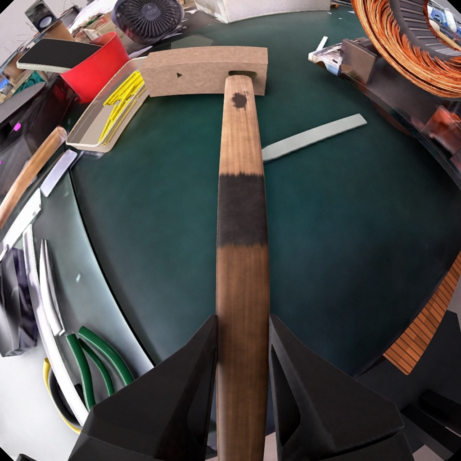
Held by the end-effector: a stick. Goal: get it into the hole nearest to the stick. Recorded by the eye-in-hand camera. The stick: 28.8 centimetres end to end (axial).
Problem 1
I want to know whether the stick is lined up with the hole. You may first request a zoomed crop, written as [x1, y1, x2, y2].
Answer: [190, 60, 290, 160]
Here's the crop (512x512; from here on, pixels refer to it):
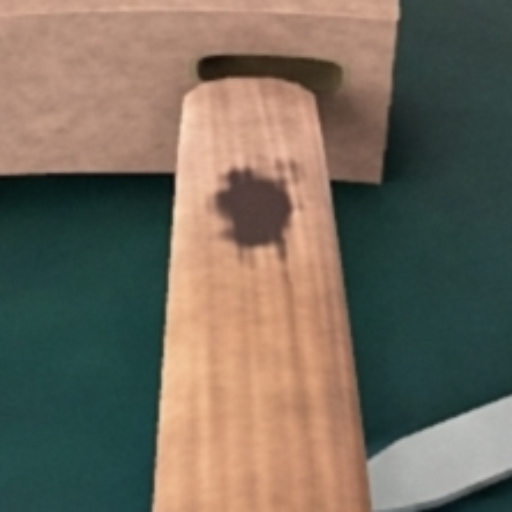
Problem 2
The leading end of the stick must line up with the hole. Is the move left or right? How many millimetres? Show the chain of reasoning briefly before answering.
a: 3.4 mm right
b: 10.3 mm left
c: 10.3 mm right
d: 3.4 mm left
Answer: Leading end at [248, 80], hole at [269, 72]
Gap along the axis ≈ 3.2 mm
Pushed straight in, it lands at [250, 71]
Its miss has a component of 19.6 px left
Scale that way ≈ 5.83 px/mm
Offset = 19.6 / 5.83 = 3.4 mm
Answer: a
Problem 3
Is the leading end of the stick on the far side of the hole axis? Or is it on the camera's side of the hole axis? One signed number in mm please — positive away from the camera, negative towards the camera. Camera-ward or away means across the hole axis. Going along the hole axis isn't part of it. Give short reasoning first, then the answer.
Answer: Leading end at [248, 80], hole at [269, 72]
Gap along the axis ≈ 3.2 mm
Pushed straight in, it lands at [250, 71]
Its miss has a component of 1.3 px away from the camera
Scale that way ≈ 4.44 px/mm
Offset = 1.3 / 4.44 = 0.3 mm
Answer: +0.3
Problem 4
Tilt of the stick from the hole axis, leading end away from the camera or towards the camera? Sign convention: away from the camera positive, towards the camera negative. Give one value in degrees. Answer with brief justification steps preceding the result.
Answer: Leading end at [248, 80]
50 mm back along its center line: [255, 262]
If it were straight, that would be at [222, 267]
The difference has a component of 7.7 px towards the camera
At about 4.83 px/mm, that's 7.7 / 4.83 = 1.6 mm
Its back end leans asin(1.6 / 50) = 2° that way, so its leading end points away from the camera
Answer: +2
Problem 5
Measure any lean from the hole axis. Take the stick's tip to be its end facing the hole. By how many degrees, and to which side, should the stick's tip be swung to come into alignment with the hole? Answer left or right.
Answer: 5 degrees, right
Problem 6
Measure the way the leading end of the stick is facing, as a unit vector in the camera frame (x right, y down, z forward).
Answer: [0.00, -0.96, 0.28]
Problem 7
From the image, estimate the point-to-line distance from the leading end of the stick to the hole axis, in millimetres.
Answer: 3.4
